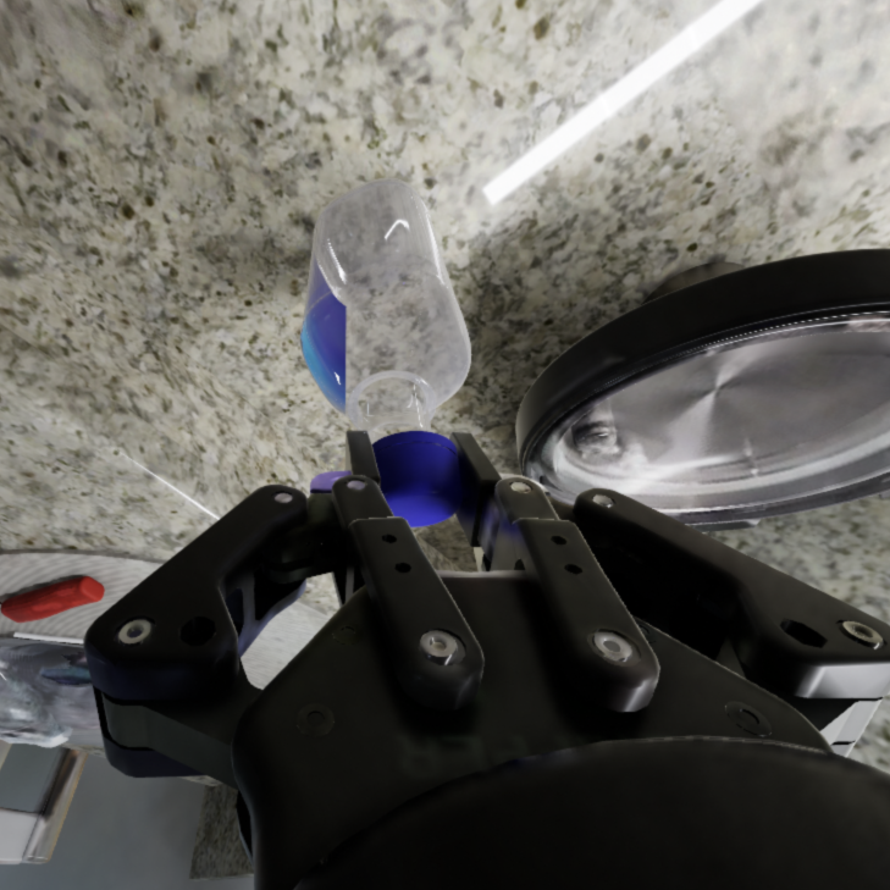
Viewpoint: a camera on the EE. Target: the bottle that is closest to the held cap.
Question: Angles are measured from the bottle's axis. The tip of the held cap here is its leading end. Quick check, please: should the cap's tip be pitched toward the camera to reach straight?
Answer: No
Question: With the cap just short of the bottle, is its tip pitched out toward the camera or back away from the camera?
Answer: Out toward the camera
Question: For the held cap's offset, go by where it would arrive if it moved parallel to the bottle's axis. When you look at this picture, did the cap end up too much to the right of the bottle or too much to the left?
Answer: right
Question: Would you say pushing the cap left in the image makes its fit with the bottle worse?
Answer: No
